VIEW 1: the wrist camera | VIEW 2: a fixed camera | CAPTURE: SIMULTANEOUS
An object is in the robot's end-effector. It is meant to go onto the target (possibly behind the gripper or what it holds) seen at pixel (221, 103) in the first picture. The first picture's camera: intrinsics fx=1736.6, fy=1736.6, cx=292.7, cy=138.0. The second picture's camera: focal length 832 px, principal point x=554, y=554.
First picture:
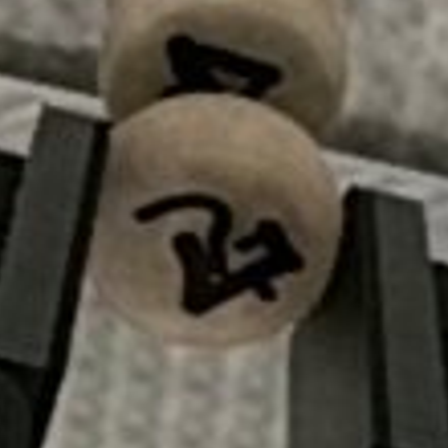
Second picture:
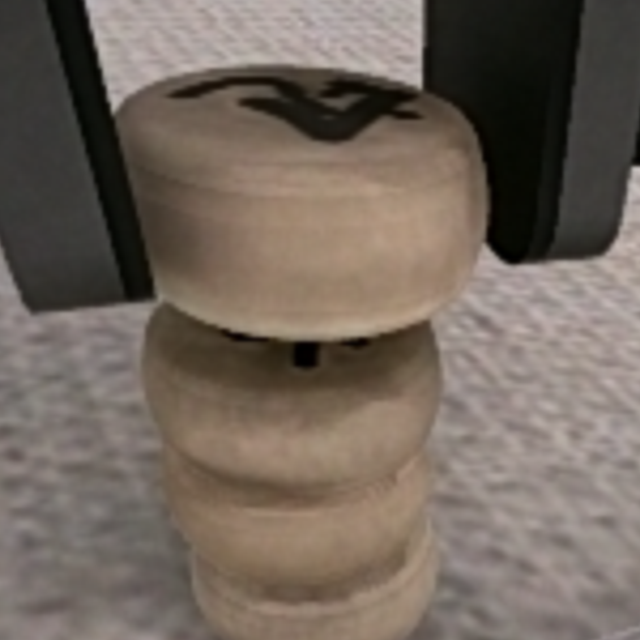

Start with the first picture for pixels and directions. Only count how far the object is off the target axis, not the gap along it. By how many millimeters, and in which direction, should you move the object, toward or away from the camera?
5.6 mm toward the camera
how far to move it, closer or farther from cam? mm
closer, 5.6 mm
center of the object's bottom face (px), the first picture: x=212, y=188
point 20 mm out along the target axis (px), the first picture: x=211, y=229
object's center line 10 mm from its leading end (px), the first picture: x=207, y=252
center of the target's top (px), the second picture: x=292, y=316
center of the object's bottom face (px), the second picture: x=316, y=270
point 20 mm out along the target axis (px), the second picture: x=263, y=47
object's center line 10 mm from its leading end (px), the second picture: x=302, y=128
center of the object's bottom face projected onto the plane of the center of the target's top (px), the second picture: x=322, y=347
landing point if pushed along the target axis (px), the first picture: x=216, y=148
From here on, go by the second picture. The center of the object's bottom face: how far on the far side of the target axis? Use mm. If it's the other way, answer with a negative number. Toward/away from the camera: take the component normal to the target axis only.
-5.2
